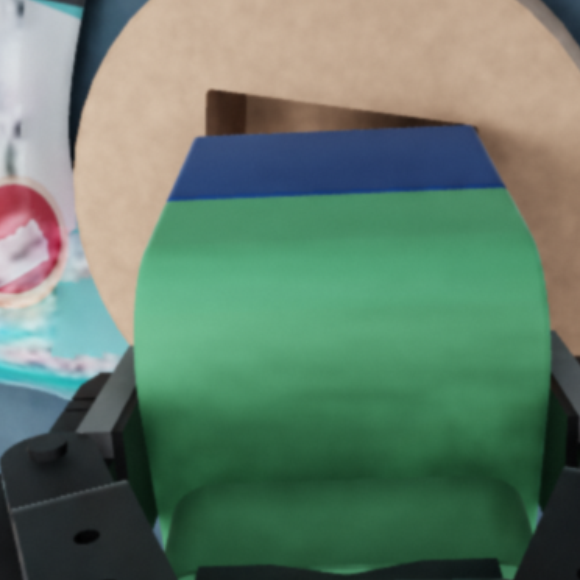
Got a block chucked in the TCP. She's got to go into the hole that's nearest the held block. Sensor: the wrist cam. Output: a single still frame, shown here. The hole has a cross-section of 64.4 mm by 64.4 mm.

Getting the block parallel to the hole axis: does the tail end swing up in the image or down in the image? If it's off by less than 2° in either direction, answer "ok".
Up

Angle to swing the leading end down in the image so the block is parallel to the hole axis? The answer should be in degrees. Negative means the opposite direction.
3

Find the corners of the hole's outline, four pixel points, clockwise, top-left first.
x=206, y=88, x=479, y=126, x=440, y=376, x=202, y=328

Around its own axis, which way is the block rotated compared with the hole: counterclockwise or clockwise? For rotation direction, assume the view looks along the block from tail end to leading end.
Counterclockwise

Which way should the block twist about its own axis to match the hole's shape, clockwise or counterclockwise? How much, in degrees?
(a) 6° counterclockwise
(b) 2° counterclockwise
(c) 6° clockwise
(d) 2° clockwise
c

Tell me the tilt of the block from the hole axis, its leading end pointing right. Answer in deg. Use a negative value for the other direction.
-15

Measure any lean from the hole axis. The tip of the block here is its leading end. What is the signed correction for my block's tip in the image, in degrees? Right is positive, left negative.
15°

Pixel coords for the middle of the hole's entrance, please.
x=327, y=237

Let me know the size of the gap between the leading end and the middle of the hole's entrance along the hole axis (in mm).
9.8 mm

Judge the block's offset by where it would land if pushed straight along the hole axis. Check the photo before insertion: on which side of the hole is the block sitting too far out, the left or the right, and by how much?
The right, 5.2 mm

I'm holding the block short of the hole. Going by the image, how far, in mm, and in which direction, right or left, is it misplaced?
5.2 mm, right

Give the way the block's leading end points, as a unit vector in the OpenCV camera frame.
[0.00, -0.46, 0.89]

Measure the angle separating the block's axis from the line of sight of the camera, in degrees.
25°

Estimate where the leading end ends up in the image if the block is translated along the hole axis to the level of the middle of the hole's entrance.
x=347, y=241

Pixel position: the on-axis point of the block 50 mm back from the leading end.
x=342, y=373

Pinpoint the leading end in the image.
x=338, y=256

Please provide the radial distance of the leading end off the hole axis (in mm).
5.2 mm
